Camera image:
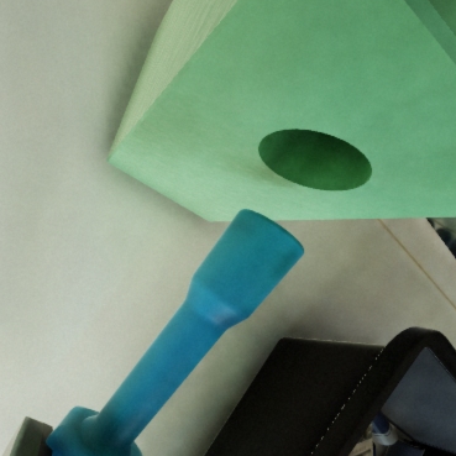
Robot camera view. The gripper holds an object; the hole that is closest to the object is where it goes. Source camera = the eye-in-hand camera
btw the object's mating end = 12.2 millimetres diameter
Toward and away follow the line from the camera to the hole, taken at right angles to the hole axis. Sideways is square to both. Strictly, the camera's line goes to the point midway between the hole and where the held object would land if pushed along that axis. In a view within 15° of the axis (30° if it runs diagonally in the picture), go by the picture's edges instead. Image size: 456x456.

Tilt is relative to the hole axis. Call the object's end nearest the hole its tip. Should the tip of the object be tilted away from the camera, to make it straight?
Yes
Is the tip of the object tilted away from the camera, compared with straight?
No
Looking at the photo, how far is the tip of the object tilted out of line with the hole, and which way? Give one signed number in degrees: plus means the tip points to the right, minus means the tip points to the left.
11°
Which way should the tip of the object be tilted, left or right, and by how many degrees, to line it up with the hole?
Left, 11 degrees
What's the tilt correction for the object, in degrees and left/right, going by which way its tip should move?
11° left
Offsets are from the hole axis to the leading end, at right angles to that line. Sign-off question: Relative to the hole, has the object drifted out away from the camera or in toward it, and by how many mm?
Out away from the camera, 4.3 mm
